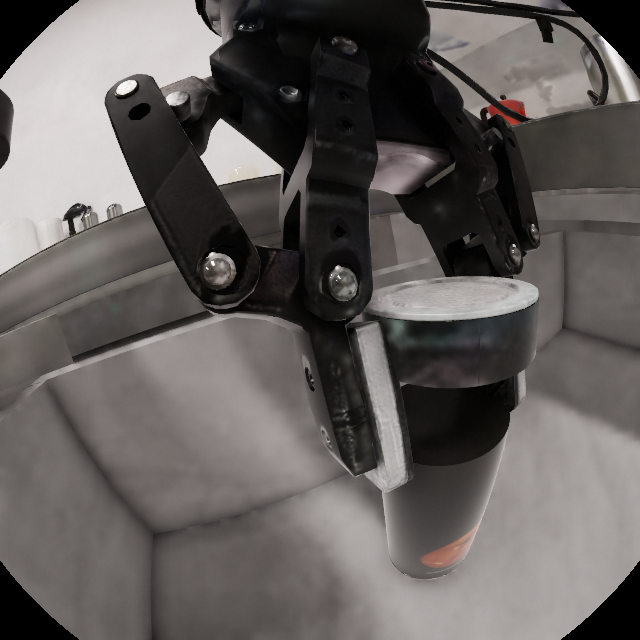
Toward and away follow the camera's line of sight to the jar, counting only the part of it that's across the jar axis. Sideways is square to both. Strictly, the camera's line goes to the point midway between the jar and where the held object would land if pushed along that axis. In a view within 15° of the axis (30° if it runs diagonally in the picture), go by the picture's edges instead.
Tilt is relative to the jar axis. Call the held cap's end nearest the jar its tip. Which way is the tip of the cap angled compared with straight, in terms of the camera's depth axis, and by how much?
Toward the camera, 4°
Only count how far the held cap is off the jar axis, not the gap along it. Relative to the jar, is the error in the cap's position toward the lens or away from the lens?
Toward the lens
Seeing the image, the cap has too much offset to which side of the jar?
The right
